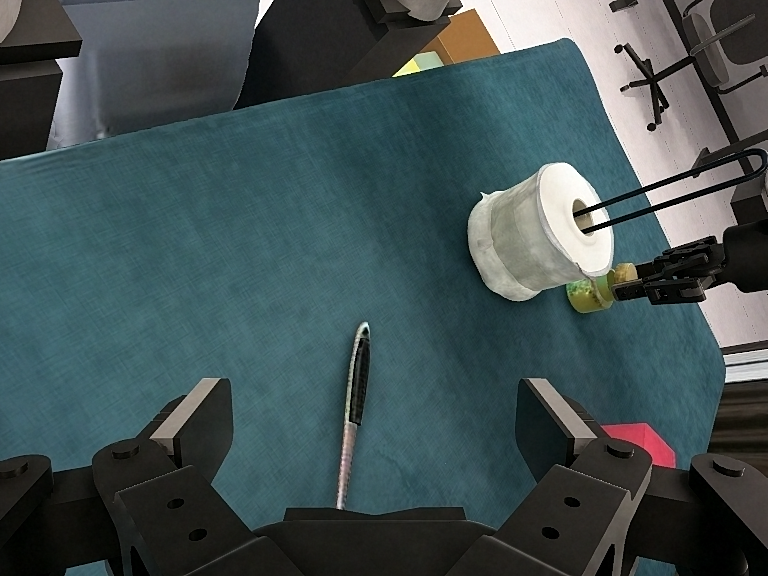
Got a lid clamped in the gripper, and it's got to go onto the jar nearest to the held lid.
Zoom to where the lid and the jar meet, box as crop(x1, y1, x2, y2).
crop(580, 230, 680, 330)
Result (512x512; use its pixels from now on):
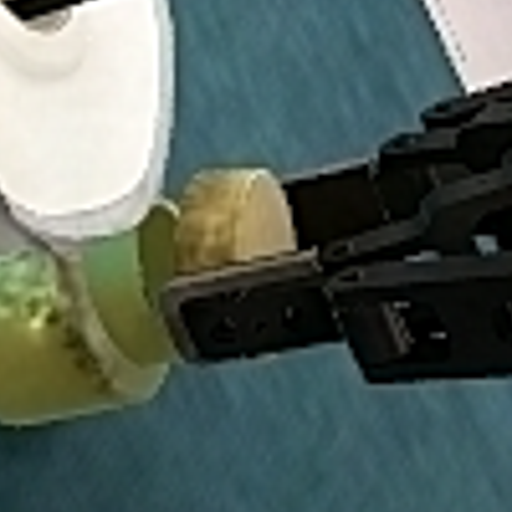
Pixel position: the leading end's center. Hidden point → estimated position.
(204, 266)
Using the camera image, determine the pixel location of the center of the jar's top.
(175, 274)
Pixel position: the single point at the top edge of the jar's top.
(149, 194)
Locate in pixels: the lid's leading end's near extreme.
(174, 277)
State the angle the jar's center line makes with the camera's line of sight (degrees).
67
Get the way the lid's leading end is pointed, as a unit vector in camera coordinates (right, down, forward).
[-0.73, 0.03, 0.68]
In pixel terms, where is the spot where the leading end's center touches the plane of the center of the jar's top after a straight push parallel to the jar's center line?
(175, 275)
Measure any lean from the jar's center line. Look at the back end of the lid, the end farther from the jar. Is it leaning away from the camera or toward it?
Away
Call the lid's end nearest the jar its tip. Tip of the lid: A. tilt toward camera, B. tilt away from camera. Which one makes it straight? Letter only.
B
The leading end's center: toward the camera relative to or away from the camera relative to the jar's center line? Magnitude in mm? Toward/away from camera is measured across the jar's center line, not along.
Unclear from this view: probably between 5.0 mm toward and 8.0 mm away. I'd look again from closer, or from another side.
